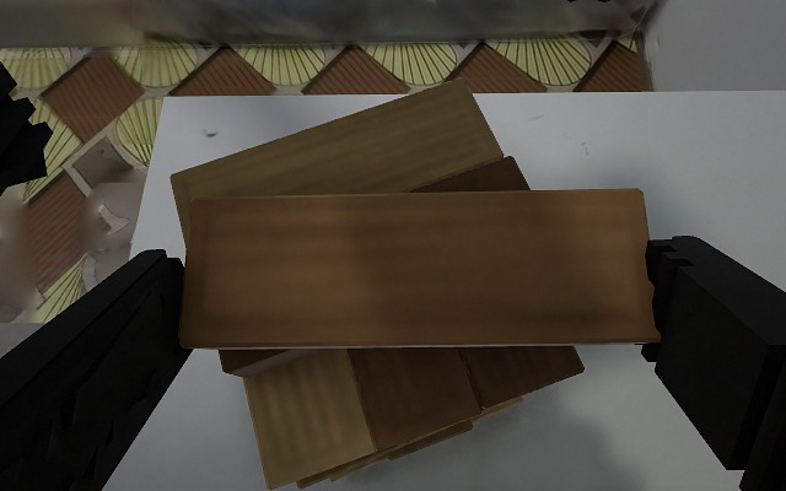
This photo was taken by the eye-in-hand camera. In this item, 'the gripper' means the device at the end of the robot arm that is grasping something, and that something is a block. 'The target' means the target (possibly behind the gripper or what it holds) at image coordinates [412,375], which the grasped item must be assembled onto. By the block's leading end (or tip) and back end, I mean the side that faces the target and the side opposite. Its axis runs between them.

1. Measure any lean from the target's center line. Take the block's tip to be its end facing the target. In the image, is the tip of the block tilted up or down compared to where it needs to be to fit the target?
up
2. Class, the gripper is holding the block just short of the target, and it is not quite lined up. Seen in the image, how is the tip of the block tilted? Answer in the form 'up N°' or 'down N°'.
up 7°
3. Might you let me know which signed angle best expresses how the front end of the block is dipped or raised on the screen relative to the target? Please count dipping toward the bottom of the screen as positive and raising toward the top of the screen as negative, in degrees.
-7°
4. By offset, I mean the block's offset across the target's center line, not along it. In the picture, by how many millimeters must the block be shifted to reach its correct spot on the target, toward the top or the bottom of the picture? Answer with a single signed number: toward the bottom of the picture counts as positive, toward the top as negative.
+13.5 mm
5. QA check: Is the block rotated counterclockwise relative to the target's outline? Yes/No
No
